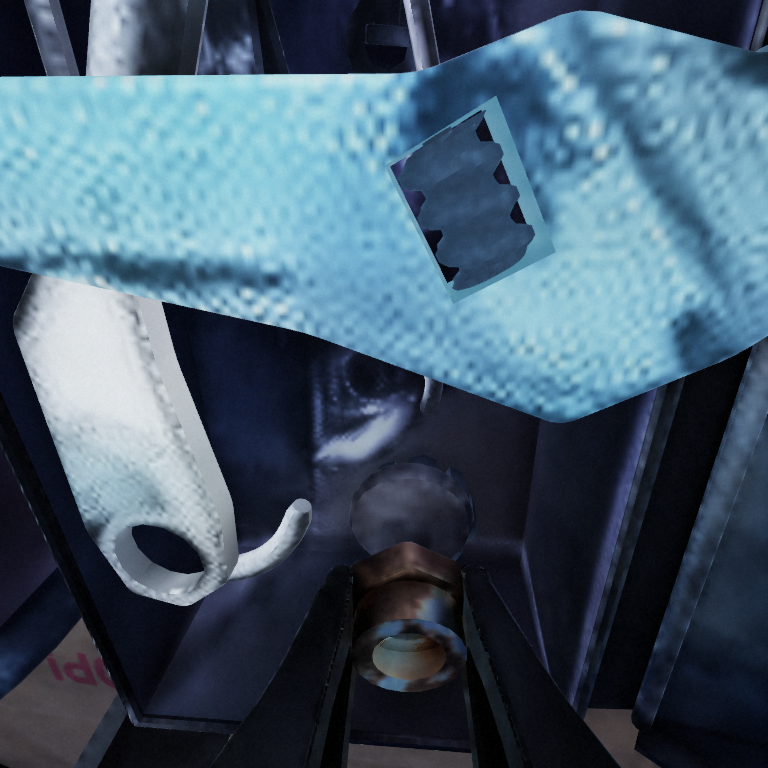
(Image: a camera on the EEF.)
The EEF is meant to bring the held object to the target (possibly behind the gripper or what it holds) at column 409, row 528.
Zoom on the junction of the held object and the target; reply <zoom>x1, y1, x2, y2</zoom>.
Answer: <zoom>230, 438, 560, 768</zoom>
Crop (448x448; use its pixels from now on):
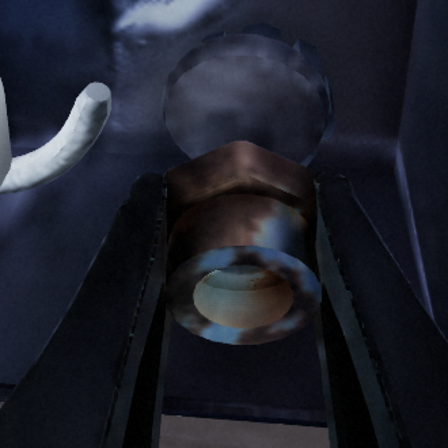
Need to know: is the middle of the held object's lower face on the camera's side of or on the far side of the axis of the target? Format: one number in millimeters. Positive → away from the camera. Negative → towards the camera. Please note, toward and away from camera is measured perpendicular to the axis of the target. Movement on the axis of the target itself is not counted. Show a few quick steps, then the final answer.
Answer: Leading end at (239, 200), target at (243, 123)
Gap along the axis ≈ 15.2 mm
Pushed straight on, it lands at (243, 131)
Its miss has a component of 7.9 px away from the camera
Scale that way ≈ 4.04 px/mm
Offset = 7.9 / 4.04 = 2.0 mm
So: 2.0
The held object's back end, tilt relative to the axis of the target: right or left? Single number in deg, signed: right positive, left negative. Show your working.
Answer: Leading end at (239, 200)
10 mm back along its center line: (241, 257)
If it were straight, that would be at (236, 257)
The difference has a component of 5.1 px right
At about 6.77 px/mm, that's 5.1 / 6.77 = 0.8 mm
Its back end leans asin(0.8 / 10) = 5° that way, so its leading end points left
So: 5
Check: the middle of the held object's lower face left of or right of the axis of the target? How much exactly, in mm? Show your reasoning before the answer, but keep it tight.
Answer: Leading end at (239, 200), target at (243, 123)
Gap along the axis ≈ 15.2 mm
Pushed straight on, it lands at (243, 131)
Its miss has a component of 0.9 px right
Scale that way ≈ 5.39 px/mm
Offset = 0.9 / 5.39 = 0.2 mm
So: Right, 0.2 mm
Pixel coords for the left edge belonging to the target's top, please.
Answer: (162, 116)
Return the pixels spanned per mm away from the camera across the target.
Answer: 4.1
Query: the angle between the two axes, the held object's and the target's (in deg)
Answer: 4°
